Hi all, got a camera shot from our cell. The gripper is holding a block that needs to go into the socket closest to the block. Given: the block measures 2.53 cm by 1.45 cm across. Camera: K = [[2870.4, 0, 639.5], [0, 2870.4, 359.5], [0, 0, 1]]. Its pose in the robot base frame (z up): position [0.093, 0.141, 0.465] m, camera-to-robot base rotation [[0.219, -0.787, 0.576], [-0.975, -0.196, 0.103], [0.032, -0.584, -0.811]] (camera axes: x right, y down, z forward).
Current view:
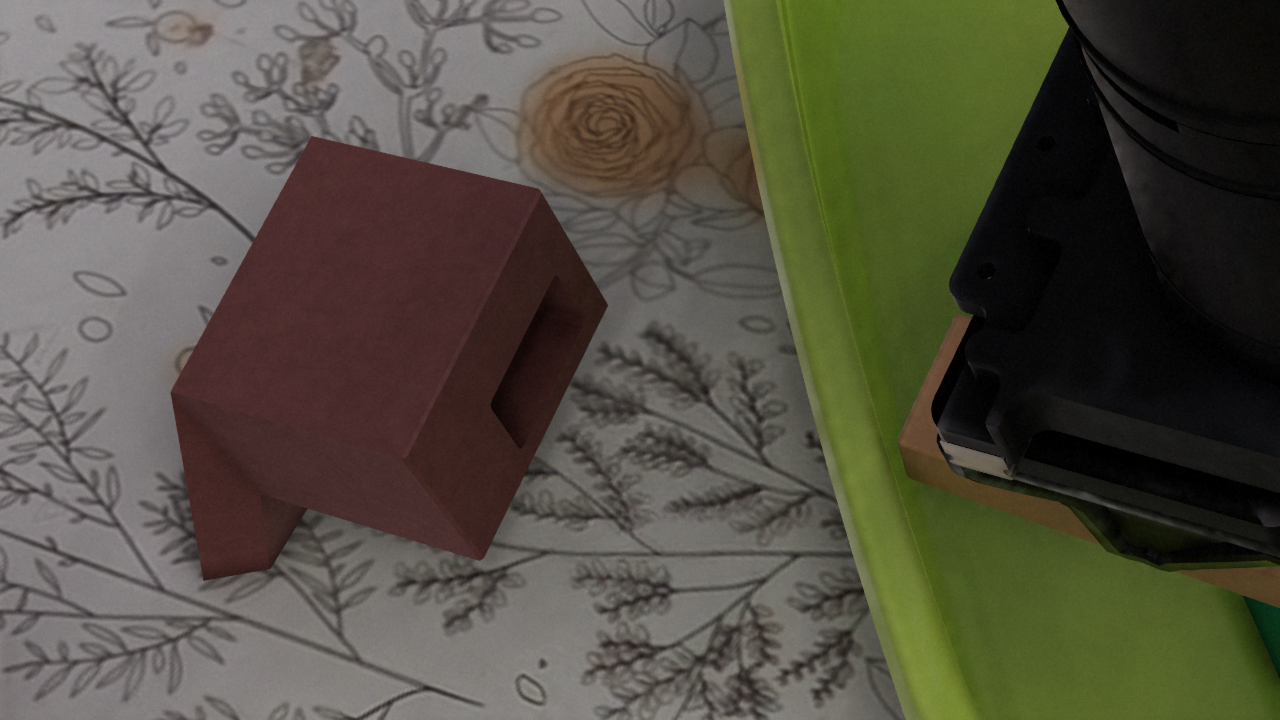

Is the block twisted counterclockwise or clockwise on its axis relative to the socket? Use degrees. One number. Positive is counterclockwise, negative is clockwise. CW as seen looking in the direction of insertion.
1

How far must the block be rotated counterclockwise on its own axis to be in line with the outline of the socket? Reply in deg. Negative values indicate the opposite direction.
-1

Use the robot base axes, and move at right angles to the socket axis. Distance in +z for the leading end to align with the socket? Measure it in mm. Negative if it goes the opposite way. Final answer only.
-5

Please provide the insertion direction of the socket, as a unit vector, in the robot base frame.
[0.24, 0.93, -0.26]

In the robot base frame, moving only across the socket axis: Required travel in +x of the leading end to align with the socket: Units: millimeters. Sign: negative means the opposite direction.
-10

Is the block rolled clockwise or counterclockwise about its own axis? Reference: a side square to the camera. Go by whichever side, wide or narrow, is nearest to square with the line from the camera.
Clockwise

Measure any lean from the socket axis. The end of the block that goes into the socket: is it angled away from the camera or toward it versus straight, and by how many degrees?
Toward the camera, 5°

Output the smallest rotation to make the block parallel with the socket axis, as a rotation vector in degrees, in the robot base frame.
[-7, 2, 0]

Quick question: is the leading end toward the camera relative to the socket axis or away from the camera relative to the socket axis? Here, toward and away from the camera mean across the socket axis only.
Away

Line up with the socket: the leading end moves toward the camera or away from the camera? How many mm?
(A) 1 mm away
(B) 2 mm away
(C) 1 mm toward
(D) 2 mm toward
D
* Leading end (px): (930, 395)
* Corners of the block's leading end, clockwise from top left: (955, 310), (965, 349), (905, 479), (894, 442)
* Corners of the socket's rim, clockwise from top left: (555, 272), (585, 321), (520, 451), (489, 405)
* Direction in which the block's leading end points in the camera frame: [-0.88, -0.31, 0.36]
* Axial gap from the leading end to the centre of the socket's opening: 71 mm
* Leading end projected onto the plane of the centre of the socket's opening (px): (560, 301)
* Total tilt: 7°
